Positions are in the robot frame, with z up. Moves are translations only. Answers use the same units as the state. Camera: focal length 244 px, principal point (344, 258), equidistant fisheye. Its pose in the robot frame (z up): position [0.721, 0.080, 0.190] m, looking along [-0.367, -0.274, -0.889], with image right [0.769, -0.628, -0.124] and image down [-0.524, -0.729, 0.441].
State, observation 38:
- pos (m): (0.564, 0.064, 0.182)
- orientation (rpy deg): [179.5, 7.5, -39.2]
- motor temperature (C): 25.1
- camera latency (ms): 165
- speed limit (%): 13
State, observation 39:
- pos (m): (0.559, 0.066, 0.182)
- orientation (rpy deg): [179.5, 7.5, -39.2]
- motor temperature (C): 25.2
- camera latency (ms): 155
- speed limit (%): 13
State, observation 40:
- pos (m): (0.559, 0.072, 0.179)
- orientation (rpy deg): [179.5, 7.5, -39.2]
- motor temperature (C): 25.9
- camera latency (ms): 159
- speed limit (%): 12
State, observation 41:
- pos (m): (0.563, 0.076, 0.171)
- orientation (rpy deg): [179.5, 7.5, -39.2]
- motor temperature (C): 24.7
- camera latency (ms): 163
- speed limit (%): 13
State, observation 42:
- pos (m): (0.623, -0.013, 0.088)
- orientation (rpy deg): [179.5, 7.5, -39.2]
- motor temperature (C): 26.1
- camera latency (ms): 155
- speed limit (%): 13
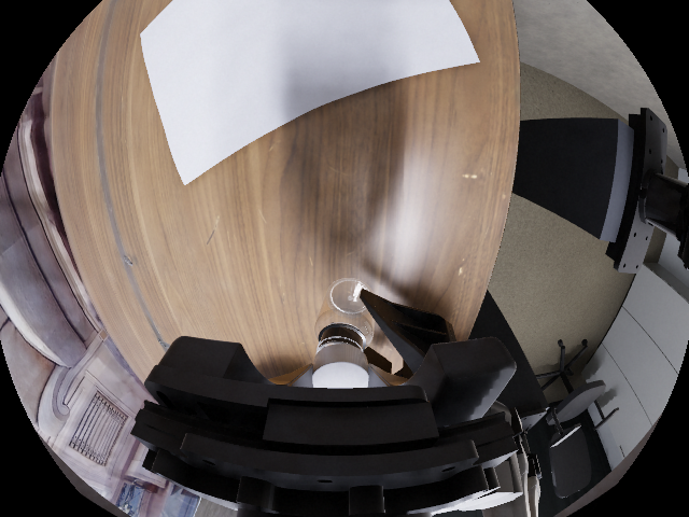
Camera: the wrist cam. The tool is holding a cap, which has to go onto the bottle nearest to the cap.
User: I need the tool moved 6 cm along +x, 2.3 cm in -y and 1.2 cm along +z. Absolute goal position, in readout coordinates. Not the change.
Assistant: (0.683, -0.036, 0.100)

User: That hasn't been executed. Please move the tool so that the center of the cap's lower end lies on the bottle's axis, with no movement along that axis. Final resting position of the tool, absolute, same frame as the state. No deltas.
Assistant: (0.621, -0.011, 0.088)

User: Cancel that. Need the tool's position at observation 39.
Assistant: (0.559, 0.066, 0.182)
